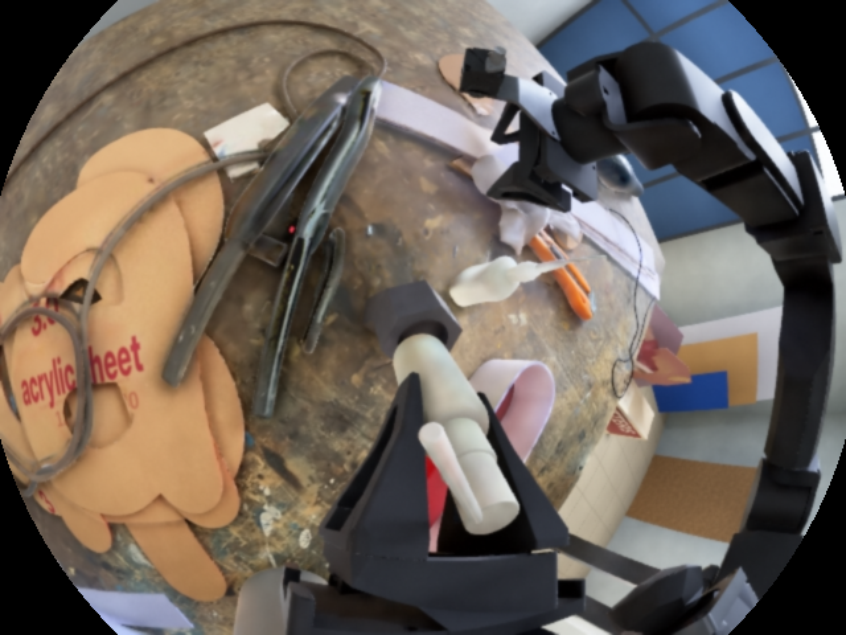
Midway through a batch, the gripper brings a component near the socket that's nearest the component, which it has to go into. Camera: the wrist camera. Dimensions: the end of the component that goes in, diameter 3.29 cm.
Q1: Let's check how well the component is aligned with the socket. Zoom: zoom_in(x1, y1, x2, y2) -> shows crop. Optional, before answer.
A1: zoom_in(280, 250, 600, 570)
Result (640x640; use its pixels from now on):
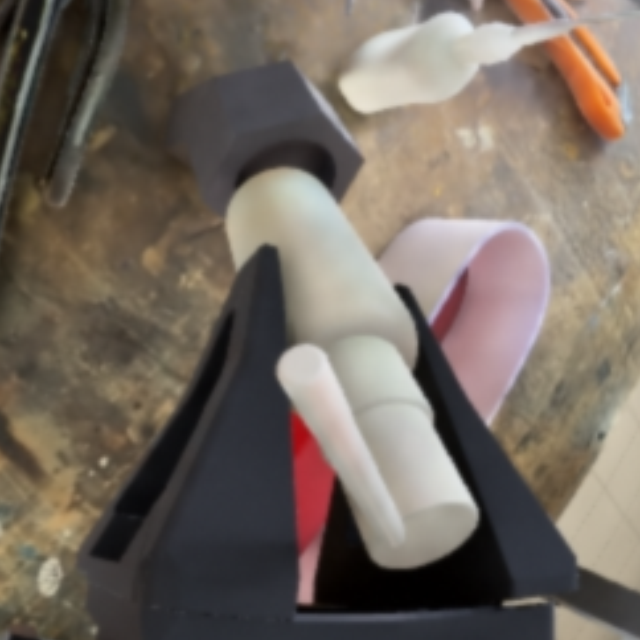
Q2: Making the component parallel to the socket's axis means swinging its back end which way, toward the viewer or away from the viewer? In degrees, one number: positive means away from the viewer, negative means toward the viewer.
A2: 19.2
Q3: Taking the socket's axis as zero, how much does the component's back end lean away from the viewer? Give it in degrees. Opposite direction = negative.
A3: -19.2
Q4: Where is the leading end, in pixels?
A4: [279, 216]
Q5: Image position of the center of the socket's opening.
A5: [286, 182]
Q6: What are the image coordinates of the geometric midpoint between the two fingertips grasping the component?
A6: [326, 276]
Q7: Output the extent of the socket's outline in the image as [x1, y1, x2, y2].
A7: [235, 139, 336, 221]
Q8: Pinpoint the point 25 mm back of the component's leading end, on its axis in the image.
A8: [296, 255]
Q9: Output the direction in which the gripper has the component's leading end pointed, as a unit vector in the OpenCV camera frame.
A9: [-0.19, -0.29, 0.94]
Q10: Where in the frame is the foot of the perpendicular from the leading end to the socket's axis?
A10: [299, 209]
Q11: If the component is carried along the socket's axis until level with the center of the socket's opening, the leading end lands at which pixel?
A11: [267, 188]
